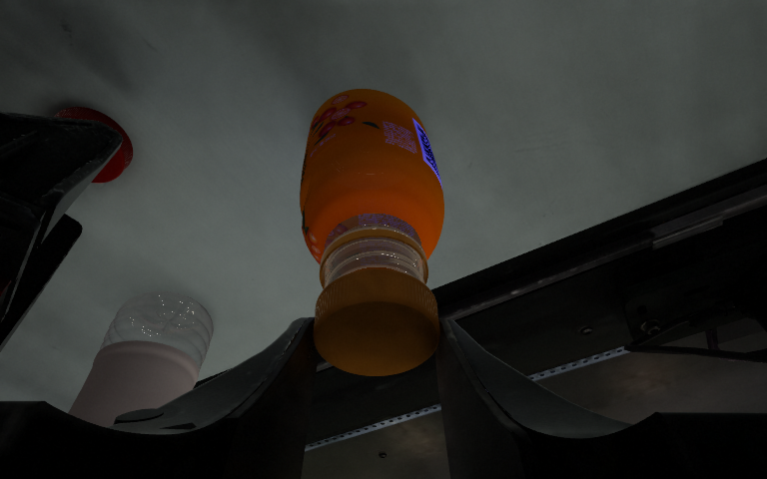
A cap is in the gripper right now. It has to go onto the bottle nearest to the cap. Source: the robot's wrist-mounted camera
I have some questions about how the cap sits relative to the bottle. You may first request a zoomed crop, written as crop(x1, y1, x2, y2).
crop(280, 180, 490, 390)
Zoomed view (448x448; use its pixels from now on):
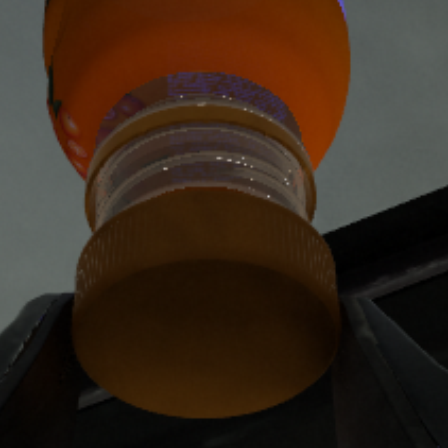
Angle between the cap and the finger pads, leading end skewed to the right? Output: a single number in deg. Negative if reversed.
-1
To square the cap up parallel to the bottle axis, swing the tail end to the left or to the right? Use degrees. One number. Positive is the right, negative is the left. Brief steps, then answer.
Leading end at (205, 282)
10 mm back along its center line: (206, 335)
If it were straight, that would be at (207, 335)
The difference has a component of 1.3 px to the left
At about 6.88 px/mm, that's 1.3 / 6.88 = 0.2 mm
Its tail end leans asin(0.2 / 10) = 1° that way, so its leading end points to the right
So: 1
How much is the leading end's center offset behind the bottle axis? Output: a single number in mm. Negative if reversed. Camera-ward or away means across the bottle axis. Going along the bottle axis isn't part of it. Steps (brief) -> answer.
Leading end at (205, 282), bottle at (202, 255)
Gap along the axis ≈ 8.3 mm
Pushed straight on, it lands at (204, 242)
Its miss has a component of 12.9 px toward the viewer
Scale that way ≈ 4.18 px/mm
Offset = 12.9 / 4.18 = 3.1 mm
So: -3.1
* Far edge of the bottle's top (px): (205, 320)
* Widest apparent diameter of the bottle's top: 205 px
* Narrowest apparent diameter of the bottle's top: 137 px
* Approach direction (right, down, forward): [-0.04, -0.65, 0.76]
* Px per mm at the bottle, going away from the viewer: 4.1
